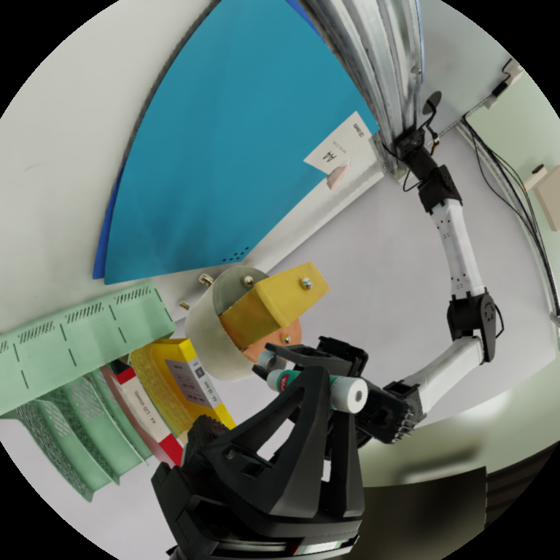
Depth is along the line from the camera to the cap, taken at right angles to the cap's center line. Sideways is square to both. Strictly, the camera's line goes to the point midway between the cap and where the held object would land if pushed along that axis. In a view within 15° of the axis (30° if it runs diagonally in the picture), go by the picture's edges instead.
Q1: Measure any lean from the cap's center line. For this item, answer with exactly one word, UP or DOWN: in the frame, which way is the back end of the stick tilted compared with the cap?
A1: UP

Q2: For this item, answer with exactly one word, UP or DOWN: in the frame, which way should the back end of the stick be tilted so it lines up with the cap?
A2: DOWN

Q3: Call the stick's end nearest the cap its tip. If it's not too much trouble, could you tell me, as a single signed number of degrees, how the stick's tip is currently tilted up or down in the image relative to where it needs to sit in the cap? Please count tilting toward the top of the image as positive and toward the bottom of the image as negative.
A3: -15°

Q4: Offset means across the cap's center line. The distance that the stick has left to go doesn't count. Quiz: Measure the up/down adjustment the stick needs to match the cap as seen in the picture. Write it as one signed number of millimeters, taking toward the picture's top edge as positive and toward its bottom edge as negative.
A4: +9.6 mm

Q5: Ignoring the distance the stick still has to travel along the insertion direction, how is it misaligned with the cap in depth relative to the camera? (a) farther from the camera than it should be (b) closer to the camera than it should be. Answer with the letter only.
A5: b

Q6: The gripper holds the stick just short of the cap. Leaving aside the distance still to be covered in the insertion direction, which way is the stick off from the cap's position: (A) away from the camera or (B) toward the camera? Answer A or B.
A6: B

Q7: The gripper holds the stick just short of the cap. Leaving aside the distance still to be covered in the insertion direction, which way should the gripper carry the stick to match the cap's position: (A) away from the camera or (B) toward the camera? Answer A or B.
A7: A
